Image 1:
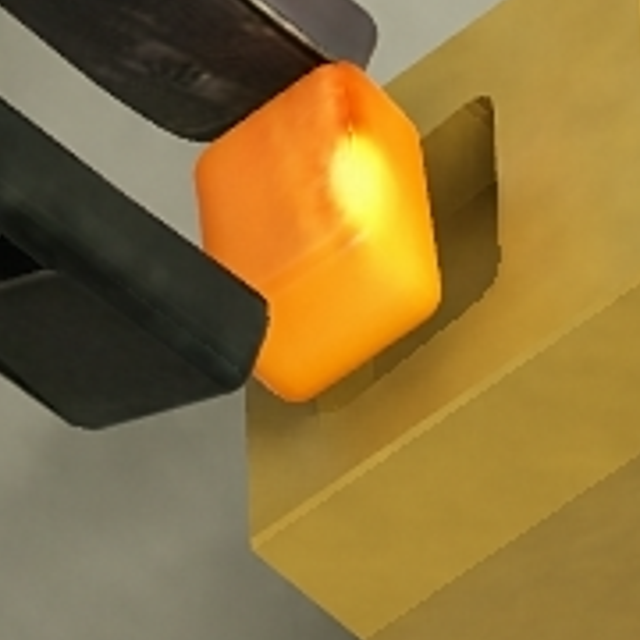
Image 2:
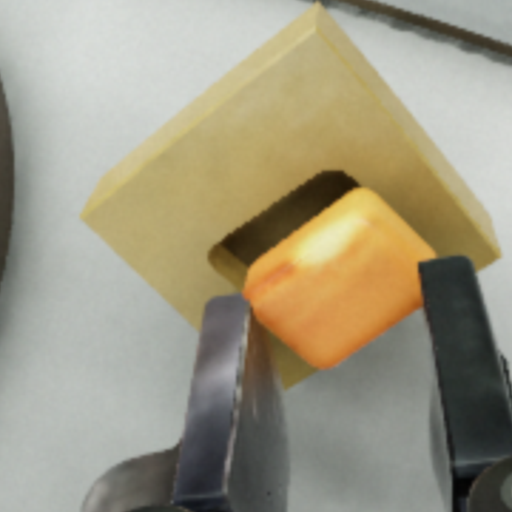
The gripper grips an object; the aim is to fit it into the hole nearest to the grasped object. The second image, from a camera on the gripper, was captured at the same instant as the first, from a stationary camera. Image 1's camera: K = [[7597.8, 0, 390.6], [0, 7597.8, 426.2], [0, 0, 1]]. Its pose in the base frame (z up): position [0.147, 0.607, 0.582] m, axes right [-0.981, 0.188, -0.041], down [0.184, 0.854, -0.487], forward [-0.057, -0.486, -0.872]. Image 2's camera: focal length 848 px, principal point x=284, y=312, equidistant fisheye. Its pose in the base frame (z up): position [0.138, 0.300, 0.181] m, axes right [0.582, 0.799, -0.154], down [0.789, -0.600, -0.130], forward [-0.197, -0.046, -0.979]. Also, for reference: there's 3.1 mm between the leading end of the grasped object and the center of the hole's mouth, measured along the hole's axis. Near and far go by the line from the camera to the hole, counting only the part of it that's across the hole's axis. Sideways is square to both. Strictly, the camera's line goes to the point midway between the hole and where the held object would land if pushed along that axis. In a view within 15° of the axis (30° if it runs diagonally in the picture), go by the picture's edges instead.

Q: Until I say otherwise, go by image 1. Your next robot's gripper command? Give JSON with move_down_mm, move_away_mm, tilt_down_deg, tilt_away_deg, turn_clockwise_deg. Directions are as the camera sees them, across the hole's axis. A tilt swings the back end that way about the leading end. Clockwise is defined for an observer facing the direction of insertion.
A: {"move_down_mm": -3.3, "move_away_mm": 2.4, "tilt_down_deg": 1, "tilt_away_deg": 9, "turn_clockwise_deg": 0}
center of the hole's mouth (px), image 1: x=405, y=253
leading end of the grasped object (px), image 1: x=364, y=272
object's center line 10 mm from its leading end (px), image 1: x=289, y=206
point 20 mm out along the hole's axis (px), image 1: x=236, y=108
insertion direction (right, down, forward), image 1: [0.66, 0.55, 0.51]
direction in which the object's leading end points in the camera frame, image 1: [0.58, 0.50, 0.64]
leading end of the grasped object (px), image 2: x=340, y=259
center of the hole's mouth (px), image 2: x=312, y=253
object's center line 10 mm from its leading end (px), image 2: x=344, y=288
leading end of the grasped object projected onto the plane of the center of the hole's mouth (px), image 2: x=340, y=248
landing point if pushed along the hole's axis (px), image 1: x=390, y=294
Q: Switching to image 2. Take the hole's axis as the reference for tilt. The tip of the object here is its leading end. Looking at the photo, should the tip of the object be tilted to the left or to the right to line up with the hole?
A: To the right.
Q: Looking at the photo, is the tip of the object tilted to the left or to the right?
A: To the left.
